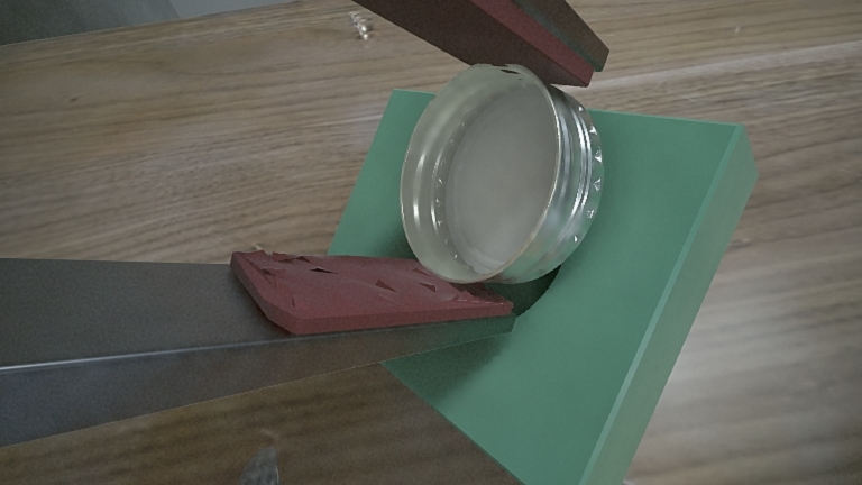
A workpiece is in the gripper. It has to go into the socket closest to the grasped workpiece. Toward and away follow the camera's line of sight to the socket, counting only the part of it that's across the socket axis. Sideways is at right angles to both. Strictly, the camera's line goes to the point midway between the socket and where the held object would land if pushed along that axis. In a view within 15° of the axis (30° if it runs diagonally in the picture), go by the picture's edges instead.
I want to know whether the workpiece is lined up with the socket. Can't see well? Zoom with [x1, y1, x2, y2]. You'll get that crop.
[310, 0, 790, 480]
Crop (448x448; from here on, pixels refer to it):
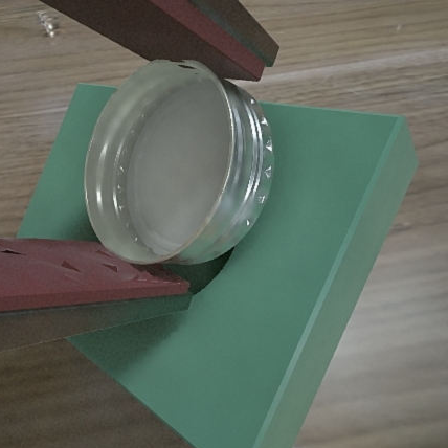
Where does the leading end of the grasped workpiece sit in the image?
(190, 173)
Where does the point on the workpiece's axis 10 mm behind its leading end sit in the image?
(157, 164)
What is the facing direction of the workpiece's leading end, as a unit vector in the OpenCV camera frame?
[0.77, 0.10, 0.63]
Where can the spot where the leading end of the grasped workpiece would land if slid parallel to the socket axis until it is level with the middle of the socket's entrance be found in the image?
(202, 181)
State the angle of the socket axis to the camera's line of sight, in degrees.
38 deg
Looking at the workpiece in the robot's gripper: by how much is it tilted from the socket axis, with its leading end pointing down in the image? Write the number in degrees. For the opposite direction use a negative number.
-11
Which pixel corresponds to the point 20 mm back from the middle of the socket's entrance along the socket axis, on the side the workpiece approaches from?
(100, 191)
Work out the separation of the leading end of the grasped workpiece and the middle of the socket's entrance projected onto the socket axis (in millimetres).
5 mm
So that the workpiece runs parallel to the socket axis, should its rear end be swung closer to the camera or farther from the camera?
closer
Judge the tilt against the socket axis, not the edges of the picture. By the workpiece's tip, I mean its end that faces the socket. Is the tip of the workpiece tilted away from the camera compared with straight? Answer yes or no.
no
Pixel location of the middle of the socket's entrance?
(158, 217)
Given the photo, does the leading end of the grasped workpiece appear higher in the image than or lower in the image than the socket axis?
higher
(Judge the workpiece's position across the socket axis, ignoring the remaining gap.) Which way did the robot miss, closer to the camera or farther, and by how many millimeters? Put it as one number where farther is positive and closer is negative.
-6 mm
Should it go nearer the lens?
No
